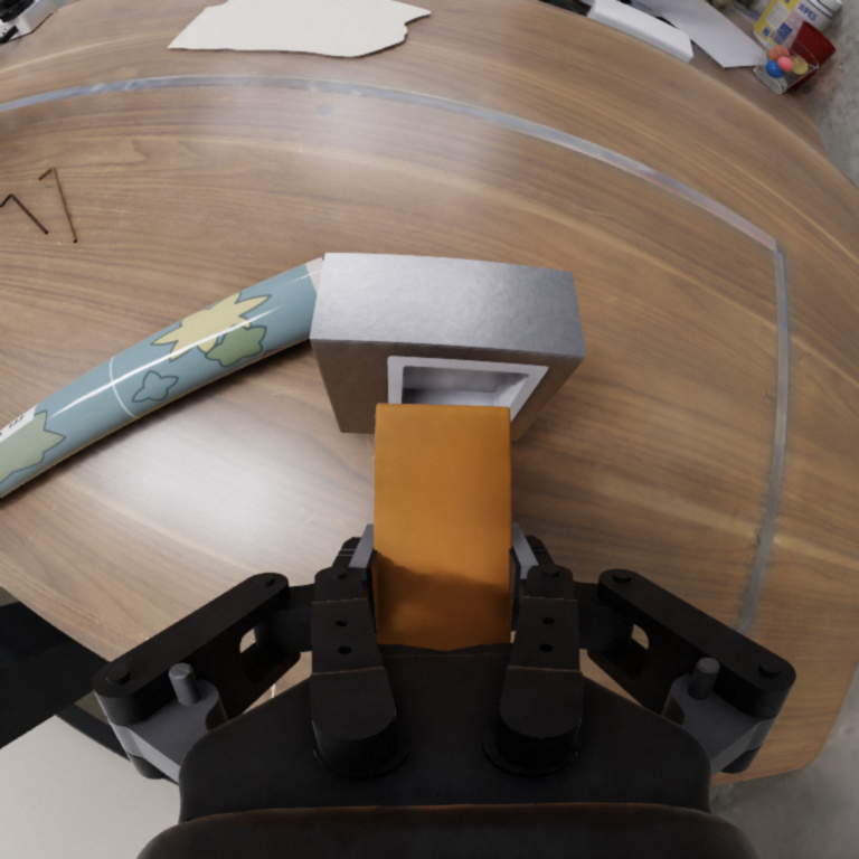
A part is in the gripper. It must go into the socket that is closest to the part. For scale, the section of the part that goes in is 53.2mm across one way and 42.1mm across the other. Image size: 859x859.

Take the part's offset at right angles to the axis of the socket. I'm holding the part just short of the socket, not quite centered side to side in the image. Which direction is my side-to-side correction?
Rightward.
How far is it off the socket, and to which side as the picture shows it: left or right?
5.6 mm to the left
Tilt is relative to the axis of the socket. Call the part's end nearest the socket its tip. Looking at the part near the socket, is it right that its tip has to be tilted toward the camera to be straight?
No
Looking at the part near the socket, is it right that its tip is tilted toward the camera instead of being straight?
Yes
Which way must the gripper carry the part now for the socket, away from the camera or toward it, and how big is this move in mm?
Away from the camera, 18.9 mm.
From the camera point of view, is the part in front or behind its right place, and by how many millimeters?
In front, 18.9 mm
